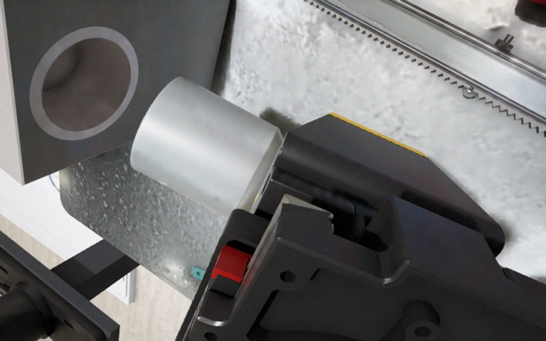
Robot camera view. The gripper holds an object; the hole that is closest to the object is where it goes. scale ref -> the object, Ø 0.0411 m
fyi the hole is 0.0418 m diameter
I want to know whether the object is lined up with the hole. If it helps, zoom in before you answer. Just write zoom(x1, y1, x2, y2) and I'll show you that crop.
zoom(0, 0, 320, 320)
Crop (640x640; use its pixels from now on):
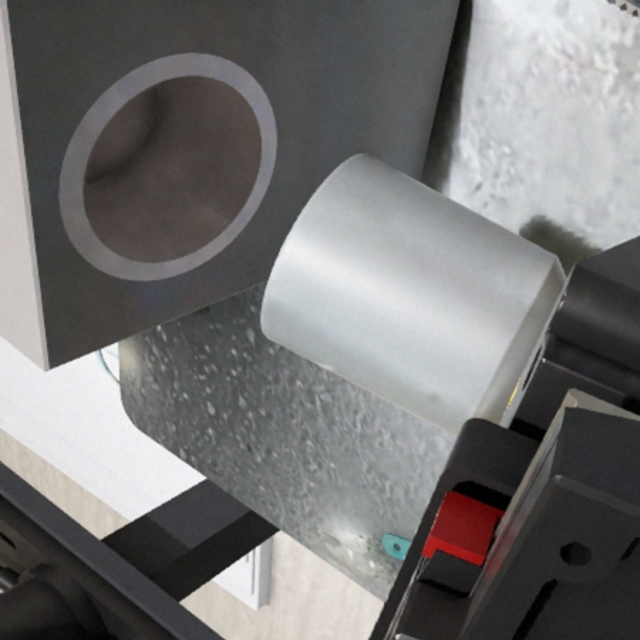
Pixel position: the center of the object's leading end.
(320, 247)
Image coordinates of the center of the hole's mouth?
(181, 174)
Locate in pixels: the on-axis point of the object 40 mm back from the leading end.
(498, 341)
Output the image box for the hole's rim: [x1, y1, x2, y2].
[82, 75, 261, 263]
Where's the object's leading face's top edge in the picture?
(370, 157)
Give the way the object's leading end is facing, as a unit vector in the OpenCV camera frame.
[-0.88, -0.47, -0.04]
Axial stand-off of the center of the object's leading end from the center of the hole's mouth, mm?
35.7 mm
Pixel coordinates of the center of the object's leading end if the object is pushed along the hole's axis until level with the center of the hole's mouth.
(195, 167)
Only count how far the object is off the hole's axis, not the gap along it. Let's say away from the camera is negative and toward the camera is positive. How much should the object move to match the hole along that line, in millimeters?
+1.9 mm
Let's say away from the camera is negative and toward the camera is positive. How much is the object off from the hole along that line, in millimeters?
-1.9 mm
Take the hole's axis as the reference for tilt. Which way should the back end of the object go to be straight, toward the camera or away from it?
Toward the camera, by 17°.
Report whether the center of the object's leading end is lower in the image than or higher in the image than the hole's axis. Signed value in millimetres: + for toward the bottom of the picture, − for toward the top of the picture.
-2.8
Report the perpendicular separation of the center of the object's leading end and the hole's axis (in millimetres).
3.4 mm
